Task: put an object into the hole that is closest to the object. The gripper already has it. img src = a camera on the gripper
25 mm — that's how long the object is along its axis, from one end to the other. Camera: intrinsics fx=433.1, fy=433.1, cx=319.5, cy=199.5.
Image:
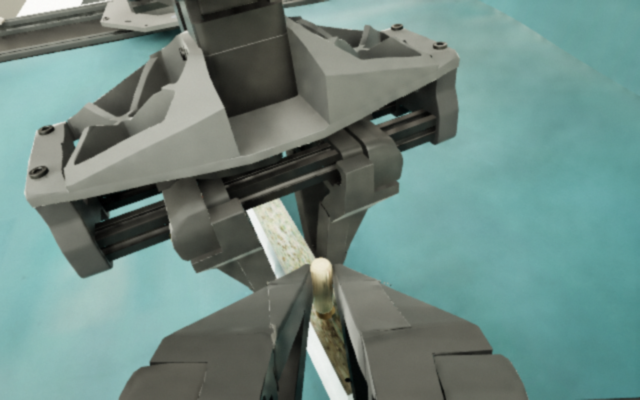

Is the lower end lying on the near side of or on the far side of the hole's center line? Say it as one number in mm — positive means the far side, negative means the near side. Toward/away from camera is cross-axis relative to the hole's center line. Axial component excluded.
-2.4
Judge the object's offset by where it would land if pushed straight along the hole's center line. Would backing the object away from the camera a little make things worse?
No
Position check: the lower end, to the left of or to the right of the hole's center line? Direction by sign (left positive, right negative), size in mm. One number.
+0.7
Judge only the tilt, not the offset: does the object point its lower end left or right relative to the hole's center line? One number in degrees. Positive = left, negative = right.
+4
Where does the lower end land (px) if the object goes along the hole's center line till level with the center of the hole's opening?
(325, 315)
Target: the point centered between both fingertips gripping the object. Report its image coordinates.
(322, 267)
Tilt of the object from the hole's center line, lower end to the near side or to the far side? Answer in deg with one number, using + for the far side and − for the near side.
-4
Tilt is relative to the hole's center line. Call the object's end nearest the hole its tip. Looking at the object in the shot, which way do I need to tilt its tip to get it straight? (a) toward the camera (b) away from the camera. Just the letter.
b
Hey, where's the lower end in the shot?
(323, 307)
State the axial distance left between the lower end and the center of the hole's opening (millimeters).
5.7 mm
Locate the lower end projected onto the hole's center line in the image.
(324, 302)
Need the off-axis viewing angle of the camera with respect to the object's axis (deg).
39 degrees
